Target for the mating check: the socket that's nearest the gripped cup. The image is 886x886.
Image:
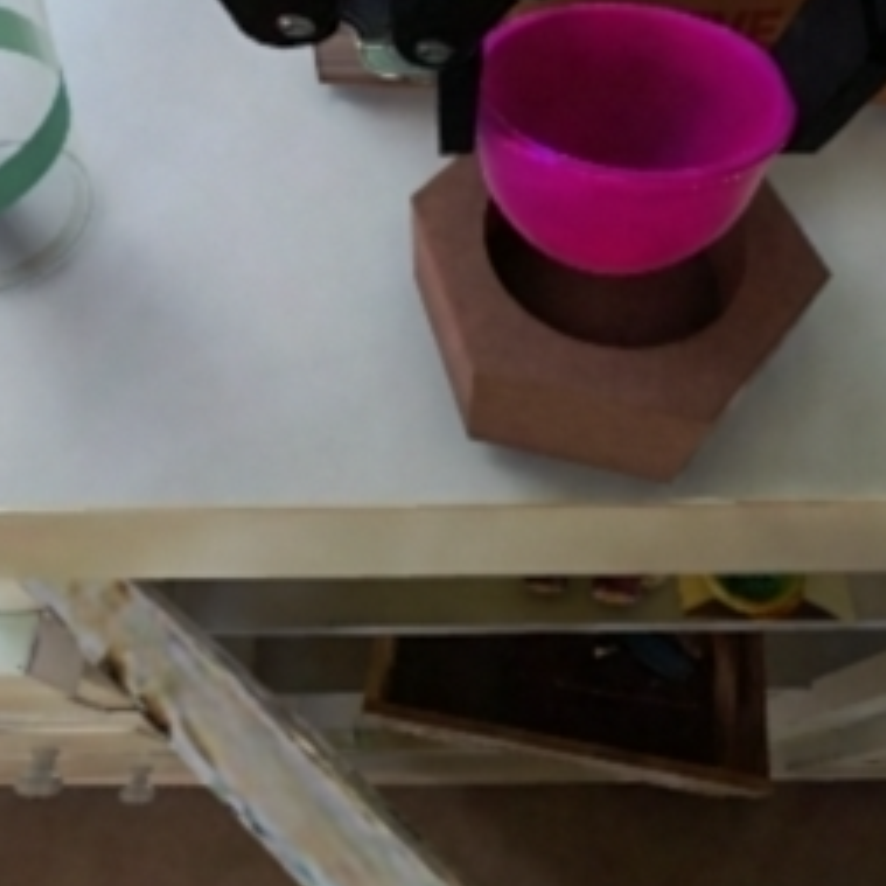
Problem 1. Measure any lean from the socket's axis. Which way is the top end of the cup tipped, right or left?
It's tipped left.

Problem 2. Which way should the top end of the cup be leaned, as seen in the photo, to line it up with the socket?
Right

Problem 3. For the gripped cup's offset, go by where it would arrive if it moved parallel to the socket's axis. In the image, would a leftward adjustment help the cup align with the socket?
No

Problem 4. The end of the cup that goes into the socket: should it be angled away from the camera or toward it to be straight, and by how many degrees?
Away from the camera, 12°

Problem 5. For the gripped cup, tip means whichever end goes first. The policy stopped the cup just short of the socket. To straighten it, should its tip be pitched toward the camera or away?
Its tip should be pitched away from the camera.

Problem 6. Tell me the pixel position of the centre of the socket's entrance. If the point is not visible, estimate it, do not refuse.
[613, 232]

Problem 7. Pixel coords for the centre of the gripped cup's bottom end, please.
[602, 219]

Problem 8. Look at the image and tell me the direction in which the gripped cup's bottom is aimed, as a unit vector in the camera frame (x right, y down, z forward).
[0.01, 0.74, 0.67]

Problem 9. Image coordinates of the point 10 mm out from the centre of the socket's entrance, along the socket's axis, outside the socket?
[621, 204]

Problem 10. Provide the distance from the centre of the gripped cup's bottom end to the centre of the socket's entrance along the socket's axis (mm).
3.5

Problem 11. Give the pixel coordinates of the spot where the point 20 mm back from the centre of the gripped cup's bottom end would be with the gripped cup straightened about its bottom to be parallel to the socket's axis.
[618, 158]

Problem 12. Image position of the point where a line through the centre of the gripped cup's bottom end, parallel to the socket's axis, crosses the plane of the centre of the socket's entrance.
[599, 228]
